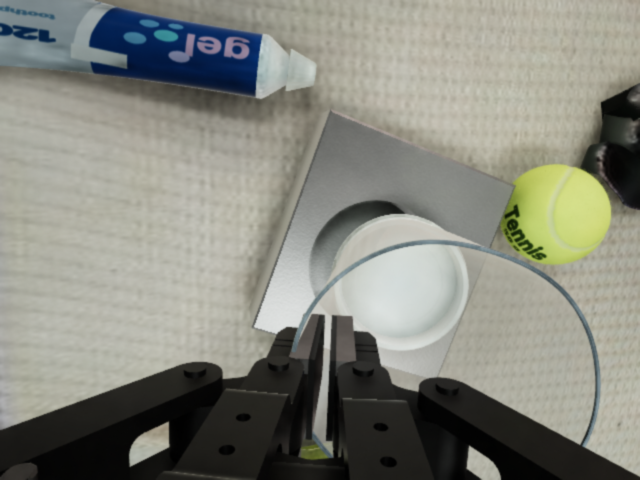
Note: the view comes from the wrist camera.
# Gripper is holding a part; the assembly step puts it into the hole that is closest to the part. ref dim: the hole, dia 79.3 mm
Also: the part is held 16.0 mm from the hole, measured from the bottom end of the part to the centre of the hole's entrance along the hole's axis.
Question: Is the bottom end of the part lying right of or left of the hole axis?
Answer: right

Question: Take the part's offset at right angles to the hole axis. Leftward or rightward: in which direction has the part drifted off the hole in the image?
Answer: Rightward

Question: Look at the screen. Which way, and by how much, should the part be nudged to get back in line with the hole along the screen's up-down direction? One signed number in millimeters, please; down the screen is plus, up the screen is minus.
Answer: -5.6 mm

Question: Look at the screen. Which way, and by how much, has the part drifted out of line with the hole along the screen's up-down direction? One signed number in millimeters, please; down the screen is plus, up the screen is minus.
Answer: +5.6 mm

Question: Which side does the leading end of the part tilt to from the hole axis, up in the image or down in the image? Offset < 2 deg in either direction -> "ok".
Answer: down

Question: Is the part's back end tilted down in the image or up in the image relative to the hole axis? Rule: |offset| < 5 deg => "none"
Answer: none

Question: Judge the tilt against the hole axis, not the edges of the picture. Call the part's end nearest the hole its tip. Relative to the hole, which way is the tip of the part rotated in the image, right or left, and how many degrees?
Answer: Right, 14 degrees

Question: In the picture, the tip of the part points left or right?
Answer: right

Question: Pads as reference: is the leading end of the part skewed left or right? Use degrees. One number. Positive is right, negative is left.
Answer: +1
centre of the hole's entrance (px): (374, 266)
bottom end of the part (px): (398, 281)
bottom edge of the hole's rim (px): (372, 329)
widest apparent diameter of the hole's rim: 132 px
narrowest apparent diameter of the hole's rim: 124 px
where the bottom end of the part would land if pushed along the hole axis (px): (389, 274)
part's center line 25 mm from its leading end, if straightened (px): (414, 293)
